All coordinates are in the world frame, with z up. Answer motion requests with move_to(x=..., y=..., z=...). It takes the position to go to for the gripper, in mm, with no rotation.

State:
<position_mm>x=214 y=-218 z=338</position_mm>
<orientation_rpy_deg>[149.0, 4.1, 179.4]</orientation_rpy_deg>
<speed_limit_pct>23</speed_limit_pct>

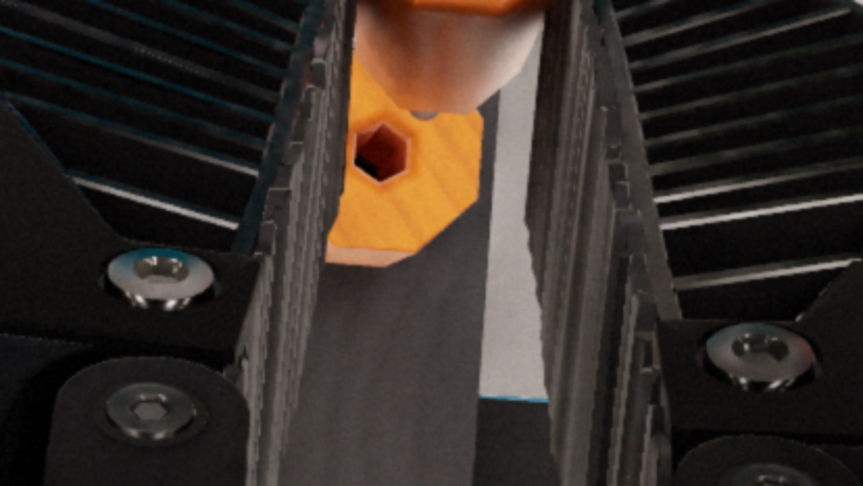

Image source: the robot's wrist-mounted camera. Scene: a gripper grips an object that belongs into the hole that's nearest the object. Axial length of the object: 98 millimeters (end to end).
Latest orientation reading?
[149.0, 4.1, 179.4]
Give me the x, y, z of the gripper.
x=214 y=-218 z=338
